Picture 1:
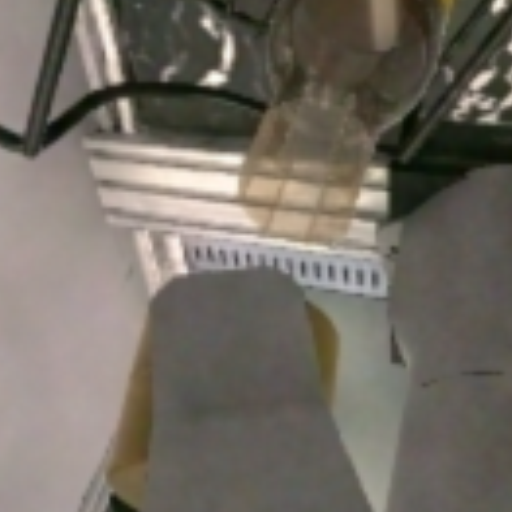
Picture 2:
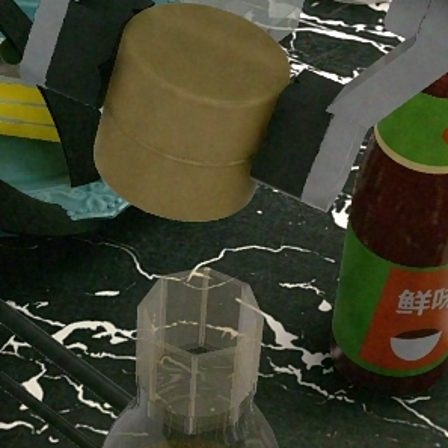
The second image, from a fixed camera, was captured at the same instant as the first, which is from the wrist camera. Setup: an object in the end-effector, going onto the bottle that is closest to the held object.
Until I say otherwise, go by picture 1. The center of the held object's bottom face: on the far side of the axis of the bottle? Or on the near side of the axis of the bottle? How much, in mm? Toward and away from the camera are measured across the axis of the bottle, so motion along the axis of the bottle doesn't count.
near side, 6.7 mm

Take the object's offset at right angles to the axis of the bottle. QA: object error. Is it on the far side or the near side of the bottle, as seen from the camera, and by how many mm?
Near side, 6.7 mm

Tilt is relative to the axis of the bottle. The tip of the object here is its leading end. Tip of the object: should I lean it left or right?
Right.

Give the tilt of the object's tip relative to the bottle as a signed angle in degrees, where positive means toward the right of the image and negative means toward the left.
-10°

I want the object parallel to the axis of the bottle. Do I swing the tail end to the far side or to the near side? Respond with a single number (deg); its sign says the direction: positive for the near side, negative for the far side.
6

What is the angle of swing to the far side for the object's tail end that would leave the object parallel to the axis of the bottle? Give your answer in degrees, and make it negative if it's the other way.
-6
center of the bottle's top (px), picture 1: (294, 201)
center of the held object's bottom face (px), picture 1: (242, 327)
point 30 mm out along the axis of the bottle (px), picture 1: (248, 326)
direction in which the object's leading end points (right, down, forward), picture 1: [0.17, -0.74, 0.65]
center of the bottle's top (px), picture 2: (200, 312)
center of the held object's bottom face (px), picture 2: (175, 168)
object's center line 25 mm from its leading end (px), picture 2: (207, 55)
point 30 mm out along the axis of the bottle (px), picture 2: (208, 201)
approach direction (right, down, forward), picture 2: [-0.12, 0.71, 0.69]
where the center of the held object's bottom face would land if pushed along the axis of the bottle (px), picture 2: (169, 300)
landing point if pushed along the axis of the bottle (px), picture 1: (299, 176)
